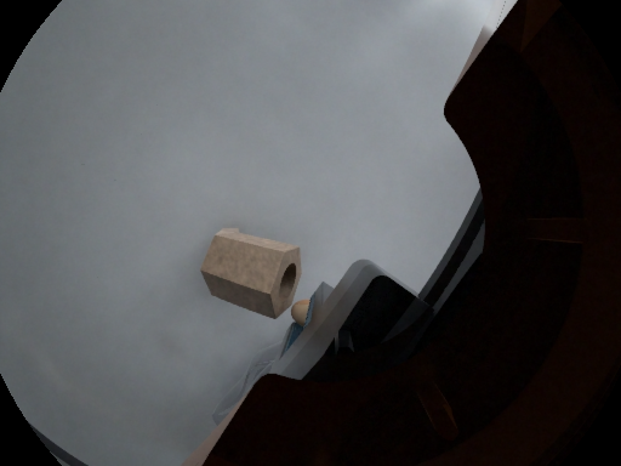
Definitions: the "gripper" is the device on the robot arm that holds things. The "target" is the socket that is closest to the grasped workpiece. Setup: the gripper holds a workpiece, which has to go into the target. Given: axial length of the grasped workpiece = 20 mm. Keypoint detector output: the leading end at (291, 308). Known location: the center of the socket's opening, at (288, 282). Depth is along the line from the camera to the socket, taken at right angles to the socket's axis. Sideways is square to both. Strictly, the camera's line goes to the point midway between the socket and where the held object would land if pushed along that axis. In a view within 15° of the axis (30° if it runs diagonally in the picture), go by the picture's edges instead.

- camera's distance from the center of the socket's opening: 10.2 cm
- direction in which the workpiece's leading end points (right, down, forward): [-0.93, -0.18, 0.33]
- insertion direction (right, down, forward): [-0.94, -0.18, 0.29]
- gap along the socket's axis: 3 mm
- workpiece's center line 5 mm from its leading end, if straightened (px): (302, 311)
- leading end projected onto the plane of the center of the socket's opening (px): (285, 306)
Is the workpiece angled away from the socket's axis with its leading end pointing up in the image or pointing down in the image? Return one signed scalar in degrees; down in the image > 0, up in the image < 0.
-0.7
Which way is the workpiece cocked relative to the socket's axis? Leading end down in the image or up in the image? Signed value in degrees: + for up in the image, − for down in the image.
0.7
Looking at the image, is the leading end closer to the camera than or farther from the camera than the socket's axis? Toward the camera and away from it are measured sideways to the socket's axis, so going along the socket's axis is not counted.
farther
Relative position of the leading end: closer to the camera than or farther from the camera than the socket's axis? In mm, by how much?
farther, 6 mm
